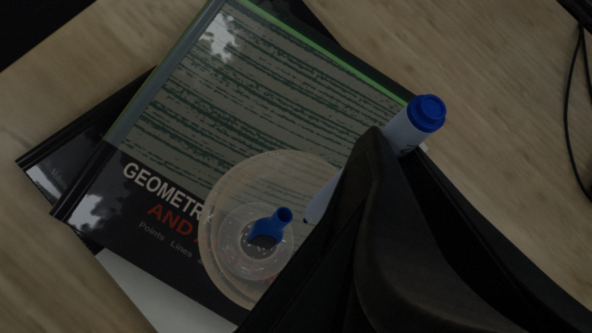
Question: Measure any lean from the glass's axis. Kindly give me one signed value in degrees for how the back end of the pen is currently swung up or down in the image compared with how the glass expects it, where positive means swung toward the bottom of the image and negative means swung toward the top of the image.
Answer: -12°
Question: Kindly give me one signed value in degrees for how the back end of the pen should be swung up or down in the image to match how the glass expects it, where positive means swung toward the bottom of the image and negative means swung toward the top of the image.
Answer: +12°
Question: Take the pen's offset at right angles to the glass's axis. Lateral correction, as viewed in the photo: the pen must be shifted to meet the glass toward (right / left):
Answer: Left
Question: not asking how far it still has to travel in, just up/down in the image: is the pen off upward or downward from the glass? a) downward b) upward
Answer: b
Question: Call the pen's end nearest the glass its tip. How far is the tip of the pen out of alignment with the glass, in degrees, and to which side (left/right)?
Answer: 7 degrees, left
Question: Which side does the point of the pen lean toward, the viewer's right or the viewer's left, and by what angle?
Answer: The viewer's left, 7°
